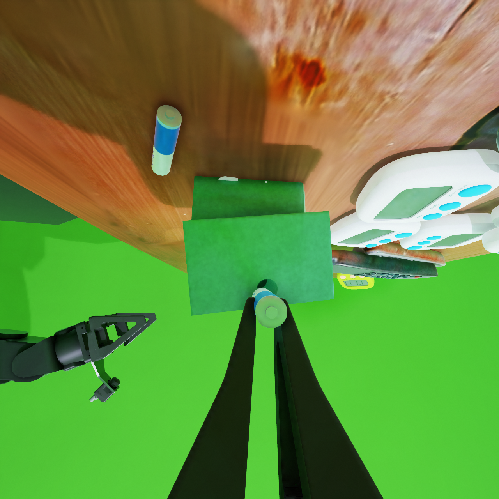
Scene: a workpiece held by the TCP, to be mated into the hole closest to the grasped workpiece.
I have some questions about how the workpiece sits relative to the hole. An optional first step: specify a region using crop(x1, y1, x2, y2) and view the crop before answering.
crop(210, 260, 310, 360)
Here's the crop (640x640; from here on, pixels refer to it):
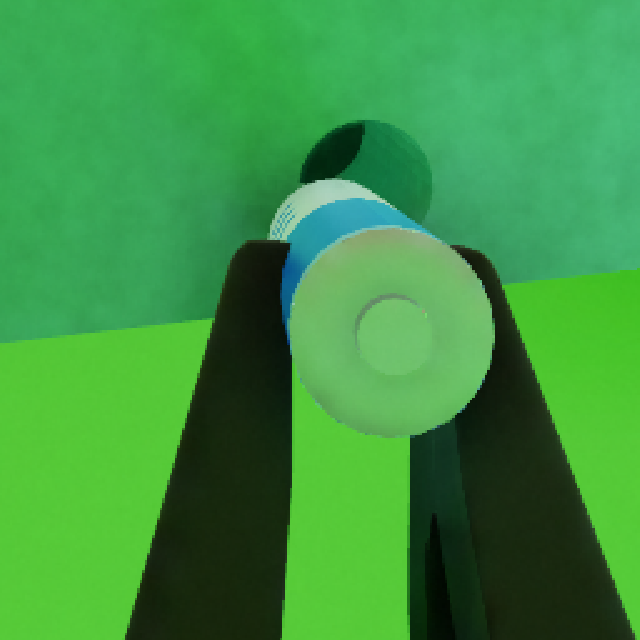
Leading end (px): (333, 244)
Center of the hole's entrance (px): (366, 187)
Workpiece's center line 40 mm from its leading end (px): (384, 320)
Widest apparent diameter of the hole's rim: 138 px
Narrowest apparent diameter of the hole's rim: 132 px
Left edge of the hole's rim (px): (298, 189)
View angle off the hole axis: 17.0°
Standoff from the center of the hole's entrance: 2 mm
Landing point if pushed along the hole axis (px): (329, 238)
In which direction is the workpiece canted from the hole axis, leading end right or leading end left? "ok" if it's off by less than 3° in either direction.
Right
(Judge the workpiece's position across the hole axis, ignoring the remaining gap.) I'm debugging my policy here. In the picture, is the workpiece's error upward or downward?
Downward
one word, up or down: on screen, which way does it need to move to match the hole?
up
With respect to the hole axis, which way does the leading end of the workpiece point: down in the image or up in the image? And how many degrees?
Down, 8.8°
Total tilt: 11.0°
